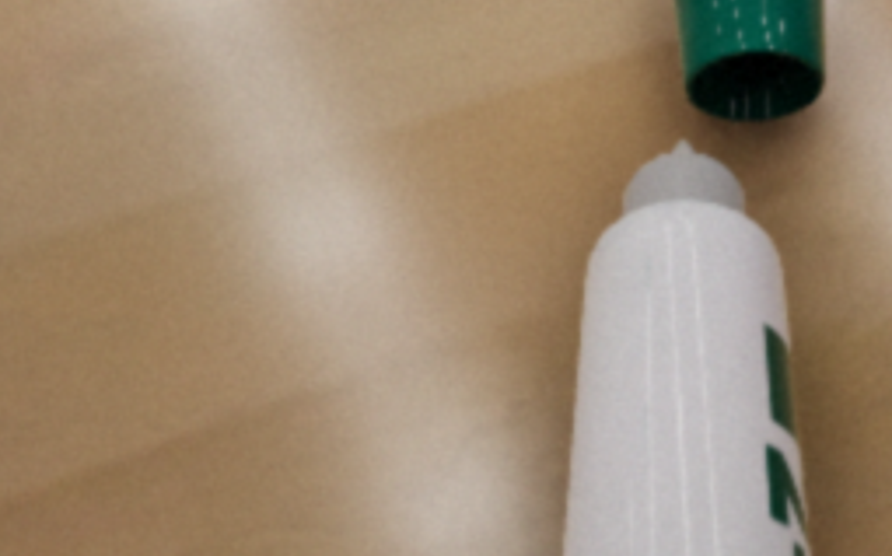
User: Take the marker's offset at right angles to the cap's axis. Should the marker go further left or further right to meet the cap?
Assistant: right
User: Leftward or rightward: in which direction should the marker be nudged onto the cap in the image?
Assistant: Rightward
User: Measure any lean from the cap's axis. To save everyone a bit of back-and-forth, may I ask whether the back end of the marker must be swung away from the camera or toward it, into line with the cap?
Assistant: Away
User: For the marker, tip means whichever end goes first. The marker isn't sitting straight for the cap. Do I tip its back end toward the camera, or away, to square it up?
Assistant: Away
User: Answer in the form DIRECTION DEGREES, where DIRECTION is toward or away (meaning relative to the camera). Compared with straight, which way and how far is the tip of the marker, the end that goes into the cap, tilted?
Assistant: away 18
